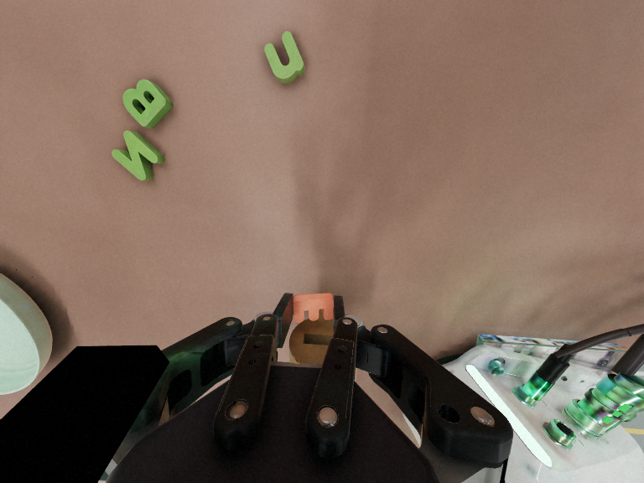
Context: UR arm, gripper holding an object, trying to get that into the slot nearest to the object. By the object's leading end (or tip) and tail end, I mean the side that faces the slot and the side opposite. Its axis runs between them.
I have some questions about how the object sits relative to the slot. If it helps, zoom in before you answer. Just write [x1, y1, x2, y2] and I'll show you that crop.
[260, 270, 370, 380]
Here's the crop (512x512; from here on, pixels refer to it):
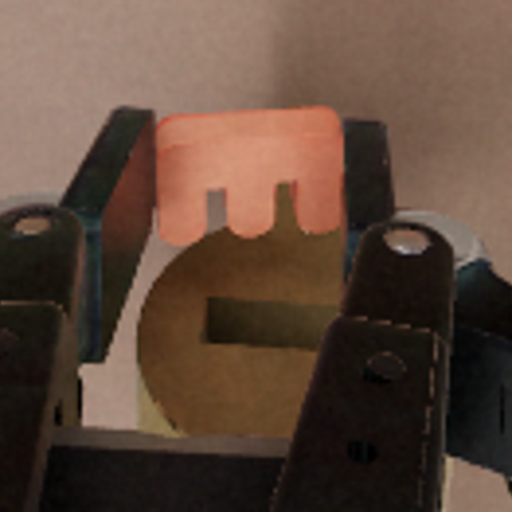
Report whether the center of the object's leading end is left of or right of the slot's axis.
left
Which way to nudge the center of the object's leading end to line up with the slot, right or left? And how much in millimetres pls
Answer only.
right, 10.3 mm
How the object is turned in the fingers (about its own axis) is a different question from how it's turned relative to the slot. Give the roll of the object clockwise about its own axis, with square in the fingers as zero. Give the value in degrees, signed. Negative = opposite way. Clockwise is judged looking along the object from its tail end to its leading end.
-11
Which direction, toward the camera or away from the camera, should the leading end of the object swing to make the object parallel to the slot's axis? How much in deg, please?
0°
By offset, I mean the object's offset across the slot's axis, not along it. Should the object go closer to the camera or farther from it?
Closer
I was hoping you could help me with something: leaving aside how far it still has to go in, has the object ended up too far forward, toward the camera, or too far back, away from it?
back
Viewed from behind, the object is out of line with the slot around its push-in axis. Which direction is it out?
Counterclockwise
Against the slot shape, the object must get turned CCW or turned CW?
CW
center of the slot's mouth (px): (302,325)
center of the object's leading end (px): (248,224)
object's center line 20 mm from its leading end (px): (252,126)
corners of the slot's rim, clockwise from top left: (206,296), (399,310), (404,356), (199,342)
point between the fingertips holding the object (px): (254,173)
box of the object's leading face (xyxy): [161, 202, 337, 247]
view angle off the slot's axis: 44°
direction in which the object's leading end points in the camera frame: [-0.05, 0.94, 0.34]
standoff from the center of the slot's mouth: 12.6 mm
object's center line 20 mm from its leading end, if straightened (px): (254,126)
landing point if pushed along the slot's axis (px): (245,282)
